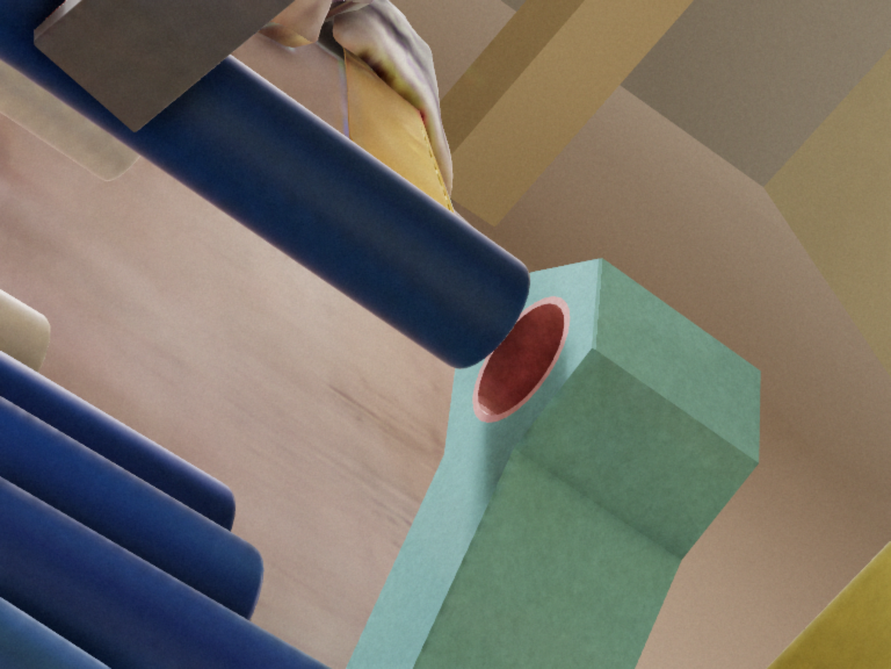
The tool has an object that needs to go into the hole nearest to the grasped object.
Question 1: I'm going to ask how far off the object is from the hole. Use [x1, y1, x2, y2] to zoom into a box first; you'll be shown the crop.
[120, 20, 670, 570]
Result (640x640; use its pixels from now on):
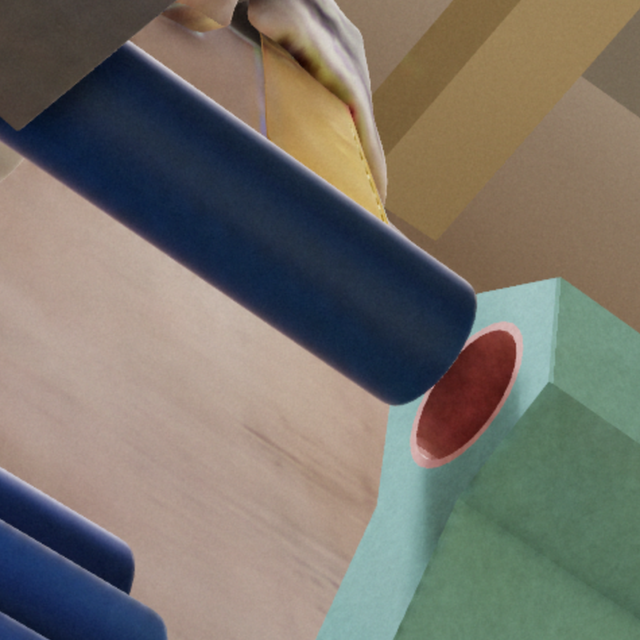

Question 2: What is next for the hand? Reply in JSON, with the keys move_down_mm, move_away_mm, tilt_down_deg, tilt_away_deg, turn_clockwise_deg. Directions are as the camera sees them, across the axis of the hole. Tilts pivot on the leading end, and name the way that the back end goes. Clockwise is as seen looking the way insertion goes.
{"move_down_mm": 3.2, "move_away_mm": -2.7, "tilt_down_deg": 0, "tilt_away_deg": 2, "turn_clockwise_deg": 0}

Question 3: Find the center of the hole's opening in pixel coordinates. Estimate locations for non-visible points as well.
(465,394)

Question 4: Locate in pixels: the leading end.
(430,345)

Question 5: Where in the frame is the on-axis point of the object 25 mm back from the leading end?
(310,262)

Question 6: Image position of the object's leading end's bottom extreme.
(388,406)

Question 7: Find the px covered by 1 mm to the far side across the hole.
2.7

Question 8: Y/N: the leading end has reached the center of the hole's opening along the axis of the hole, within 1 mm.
no

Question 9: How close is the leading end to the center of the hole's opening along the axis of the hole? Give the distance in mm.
9 mm

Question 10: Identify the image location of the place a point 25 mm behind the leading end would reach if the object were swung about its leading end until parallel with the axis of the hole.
(308,261)

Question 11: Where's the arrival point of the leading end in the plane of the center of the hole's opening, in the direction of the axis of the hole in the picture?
(471,373)
